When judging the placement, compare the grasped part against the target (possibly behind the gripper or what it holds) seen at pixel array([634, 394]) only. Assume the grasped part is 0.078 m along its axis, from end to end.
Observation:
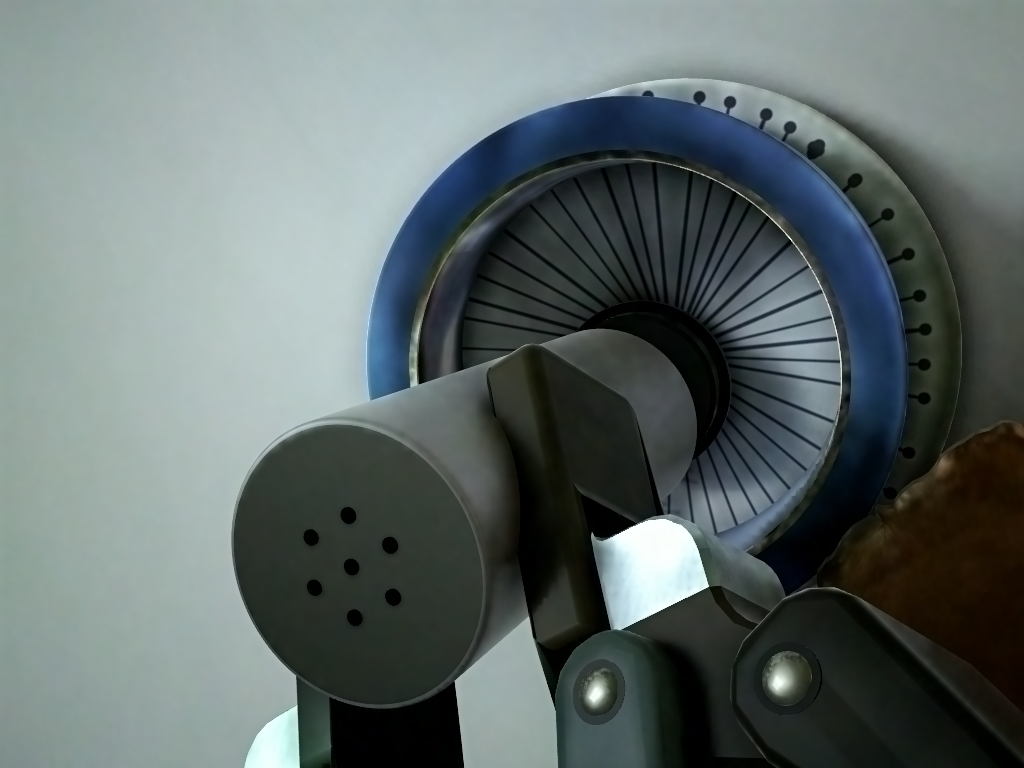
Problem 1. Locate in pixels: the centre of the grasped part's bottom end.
(603, 423)
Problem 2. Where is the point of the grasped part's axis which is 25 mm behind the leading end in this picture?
(546, 456)
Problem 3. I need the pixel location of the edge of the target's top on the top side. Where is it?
(636, 314)
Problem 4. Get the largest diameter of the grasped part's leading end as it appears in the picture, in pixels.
191
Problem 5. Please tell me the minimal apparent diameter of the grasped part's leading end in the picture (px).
175
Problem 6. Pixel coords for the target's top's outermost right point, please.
(716, 398)
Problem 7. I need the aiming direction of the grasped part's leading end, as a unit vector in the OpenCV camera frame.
[0.41, -0.16, 0.90]
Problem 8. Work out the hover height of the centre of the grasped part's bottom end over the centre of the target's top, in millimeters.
25.3
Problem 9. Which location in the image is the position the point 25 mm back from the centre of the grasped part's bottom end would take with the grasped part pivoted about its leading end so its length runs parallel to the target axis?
(564, 457)
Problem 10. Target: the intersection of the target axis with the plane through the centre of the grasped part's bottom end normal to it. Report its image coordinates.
(604, 420)
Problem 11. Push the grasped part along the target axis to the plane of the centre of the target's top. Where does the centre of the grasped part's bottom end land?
(634, 396)
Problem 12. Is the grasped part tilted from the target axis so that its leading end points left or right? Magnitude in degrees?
6° right
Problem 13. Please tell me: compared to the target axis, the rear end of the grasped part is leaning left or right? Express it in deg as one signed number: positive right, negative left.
-6
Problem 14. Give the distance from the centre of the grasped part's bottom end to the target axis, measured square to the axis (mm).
0.5
